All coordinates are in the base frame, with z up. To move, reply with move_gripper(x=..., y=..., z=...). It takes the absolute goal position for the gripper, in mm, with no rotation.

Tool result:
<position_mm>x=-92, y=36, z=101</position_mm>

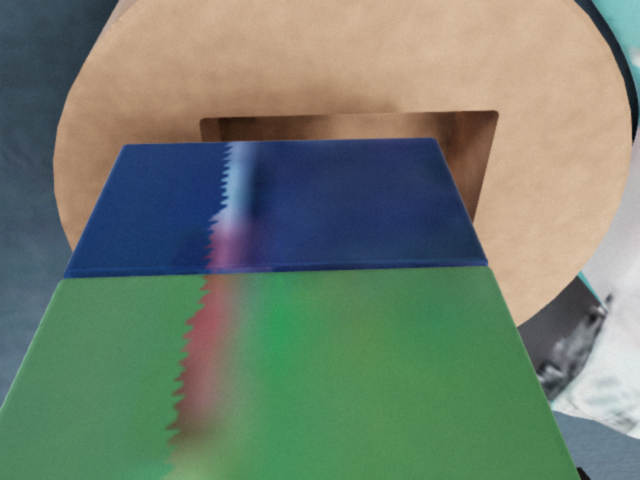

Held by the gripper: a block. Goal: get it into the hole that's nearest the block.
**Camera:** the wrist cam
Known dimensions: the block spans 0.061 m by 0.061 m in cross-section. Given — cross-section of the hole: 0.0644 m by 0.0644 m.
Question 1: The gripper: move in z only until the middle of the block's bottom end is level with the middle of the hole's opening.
move_gripper(x=-92, y=36, z=87)
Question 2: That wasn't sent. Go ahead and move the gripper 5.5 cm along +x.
move_gripper(x=-37, y=36, z=101)
